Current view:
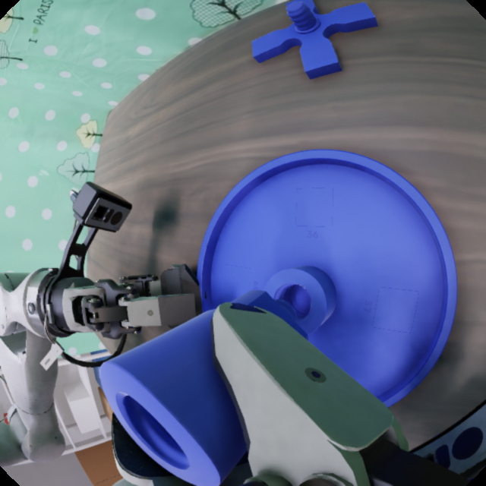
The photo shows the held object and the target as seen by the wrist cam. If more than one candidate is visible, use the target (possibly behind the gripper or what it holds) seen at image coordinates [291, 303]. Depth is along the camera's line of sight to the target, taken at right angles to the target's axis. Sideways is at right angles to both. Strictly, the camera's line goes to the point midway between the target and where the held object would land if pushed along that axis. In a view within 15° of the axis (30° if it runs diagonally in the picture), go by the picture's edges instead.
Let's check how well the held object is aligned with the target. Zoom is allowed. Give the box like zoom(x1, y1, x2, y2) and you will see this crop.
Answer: zoom(130, 260, 350, 480)
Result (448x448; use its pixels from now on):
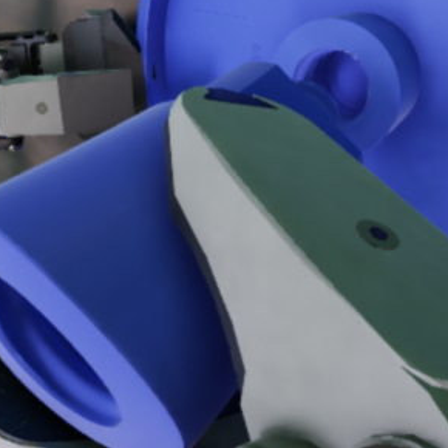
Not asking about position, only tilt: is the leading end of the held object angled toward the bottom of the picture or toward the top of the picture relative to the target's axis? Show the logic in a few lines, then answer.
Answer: Leading end at x=306, y=109
50 mm back along its center line: x=207, y=209
If it were straight, that would be at x=177, y=171
The difference has a component of 46.4 px toward the bottom of the picture
At about 5.45 px/mm, that's 46.4 / 5.45 = 8.5 mm
Its back end leans asin(8.5 / 50) = 10° that way, so its leading end points toward the top of the picture
Answer: up
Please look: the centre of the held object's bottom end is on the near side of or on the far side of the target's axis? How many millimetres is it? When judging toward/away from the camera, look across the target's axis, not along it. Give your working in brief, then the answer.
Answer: Leading end at x=306, y=109, target at x=329, y=89
Gap along the axis ≈ 17.7 mm
Pushed straight in, it lands at x=334, y=94
Its miss has a component of 1.9 px to the near side
Scale that way ≈ 2.97 px/mm
Offset = 1.9 / 2.97 = 0.6 mm
Answer: near side, 0.6 mm
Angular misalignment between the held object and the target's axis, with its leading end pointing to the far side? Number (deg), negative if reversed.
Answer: 2
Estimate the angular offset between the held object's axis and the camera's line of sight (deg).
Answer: 30 deg
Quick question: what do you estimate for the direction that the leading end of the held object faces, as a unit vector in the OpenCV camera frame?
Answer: [0.49, -0.10, 0.87]
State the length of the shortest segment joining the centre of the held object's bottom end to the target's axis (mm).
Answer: 2.1 mm
